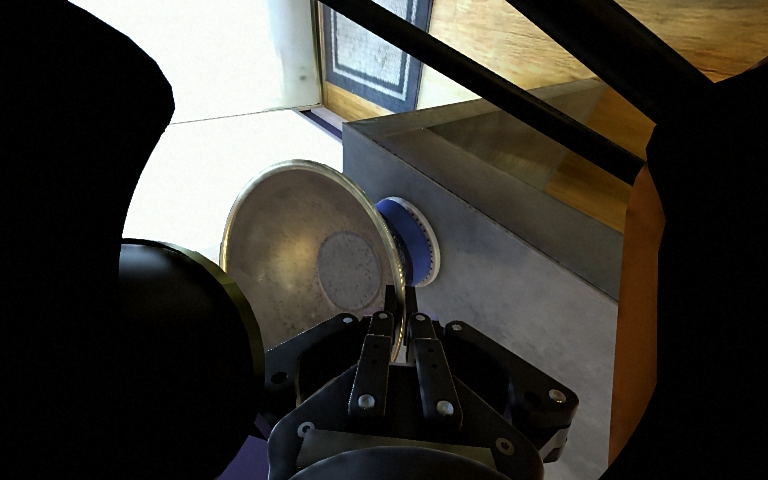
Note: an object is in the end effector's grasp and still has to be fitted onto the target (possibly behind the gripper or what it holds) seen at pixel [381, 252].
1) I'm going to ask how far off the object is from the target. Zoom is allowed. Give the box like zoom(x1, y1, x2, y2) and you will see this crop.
zoom(240, 170, 470, 400)
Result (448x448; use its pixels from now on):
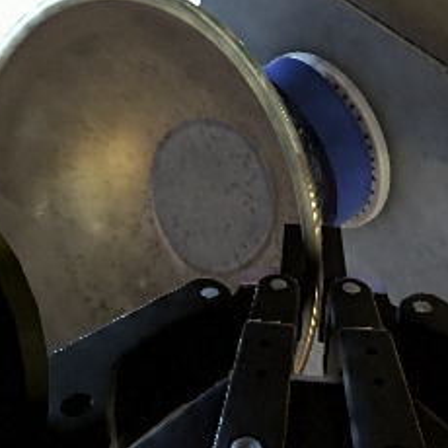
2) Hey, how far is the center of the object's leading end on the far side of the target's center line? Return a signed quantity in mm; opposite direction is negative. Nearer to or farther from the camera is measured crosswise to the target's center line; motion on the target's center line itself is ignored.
20.0
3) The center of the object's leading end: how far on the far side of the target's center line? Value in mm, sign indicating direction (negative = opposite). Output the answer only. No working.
20.0
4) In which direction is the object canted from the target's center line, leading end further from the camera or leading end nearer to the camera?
further
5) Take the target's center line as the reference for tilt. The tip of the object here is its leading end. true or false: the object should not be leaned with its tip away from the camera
true
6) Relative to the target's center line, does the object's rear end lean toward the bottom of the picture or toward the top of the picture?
up
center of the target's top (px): [275, 160]
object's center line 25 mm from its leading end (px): [177, 202]
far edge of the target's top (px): [240, 177]
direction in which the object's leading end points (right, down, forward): [0.49, -0.08, 0.87]
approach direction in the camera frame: [0.77, -0.38, 0.52]
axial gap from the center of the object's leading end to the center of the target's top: 34.9 mm
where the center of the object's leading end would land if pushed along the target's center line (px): [259, 167]
